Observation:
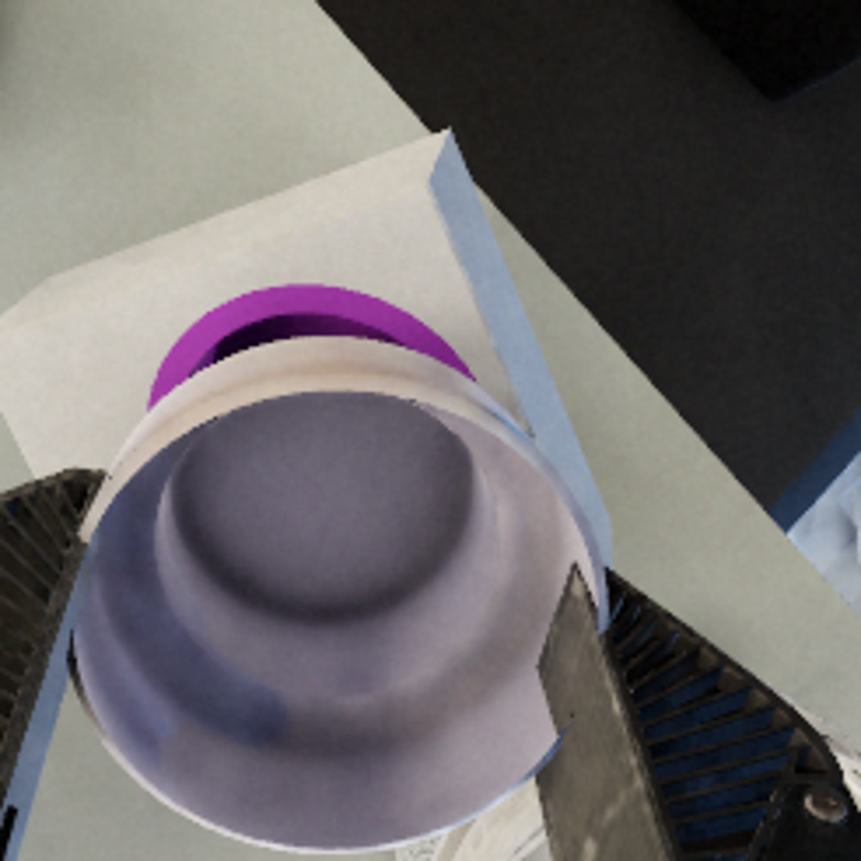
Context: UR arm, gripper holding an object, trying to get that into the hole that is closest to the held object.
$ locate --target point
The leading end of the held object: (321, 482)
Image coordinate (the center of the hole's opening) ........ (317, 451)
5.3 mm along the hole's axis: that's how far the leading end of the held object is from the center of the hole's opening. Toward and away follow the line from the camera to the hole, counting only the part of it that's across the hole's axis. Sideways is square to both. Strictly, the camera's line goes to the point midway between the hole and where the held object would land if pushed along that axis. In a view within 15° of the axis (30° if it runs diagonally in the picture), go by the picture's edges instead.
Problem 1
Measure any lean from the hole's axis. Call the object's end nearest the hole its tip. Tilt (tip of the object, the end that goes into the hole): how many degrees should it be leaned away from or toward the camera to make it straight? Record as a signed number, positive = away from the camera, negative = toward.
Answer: -13°
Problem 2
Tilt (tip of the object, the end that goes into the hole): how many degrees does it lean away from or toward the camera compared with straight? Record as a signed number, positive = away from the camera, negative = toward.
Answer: 13°
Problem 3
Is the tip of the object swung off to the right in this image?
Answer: No.
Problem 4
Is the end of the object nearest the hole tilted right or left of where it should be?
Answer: left
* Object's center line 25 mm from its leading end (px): (327, 541)
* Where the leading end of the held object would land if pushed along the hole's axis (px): (327, 467)
